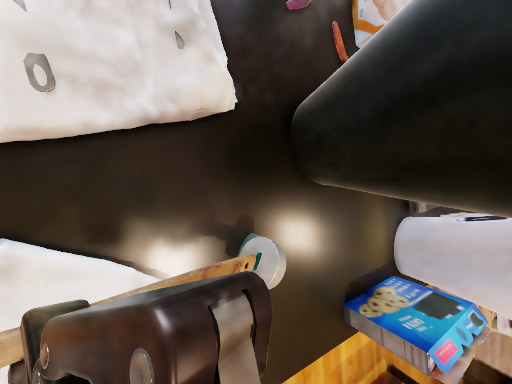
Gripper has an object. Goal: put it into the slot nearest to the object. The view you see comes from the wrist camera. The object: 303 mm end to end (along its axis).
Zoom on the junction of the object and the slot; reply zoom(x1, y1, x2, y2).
zoom(190, 200, 290, 300)
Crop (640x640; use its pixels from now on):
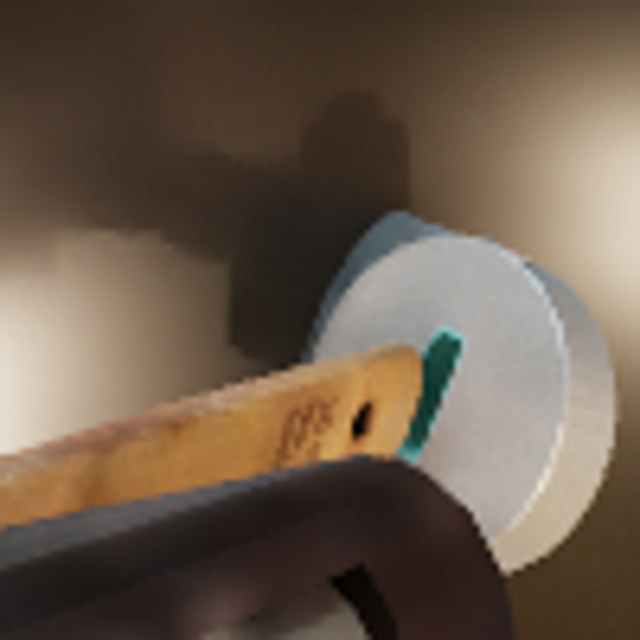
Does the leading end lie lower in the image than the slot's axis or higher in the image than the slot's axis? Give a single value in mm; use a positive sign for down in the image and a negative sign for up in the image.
2
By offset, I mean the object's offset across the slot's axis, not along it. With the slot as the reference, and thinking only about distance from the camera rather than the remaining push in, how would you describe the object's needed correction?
Closer to the camera
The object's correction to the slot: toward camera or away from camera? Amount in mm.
Toward camera, 4 mm.
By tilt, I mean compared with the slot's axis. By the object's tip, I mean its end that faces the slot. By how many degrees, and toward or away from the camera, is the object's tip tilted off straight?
10 degrees, away from the camera.
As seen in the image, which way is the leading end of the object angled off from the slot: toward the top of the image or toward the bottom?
top
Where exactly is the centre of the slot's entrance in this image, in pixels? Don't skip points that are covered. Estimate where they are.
[426, 392]
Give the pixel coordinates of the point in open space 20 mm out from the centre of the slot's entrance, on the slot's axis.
[364, 373]
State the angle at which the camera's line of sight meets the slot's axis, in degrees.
36
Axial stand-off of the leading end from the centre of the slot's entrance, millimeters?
2 mm
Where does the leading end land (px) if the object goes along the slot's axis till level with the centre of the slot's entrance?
[409, 396]
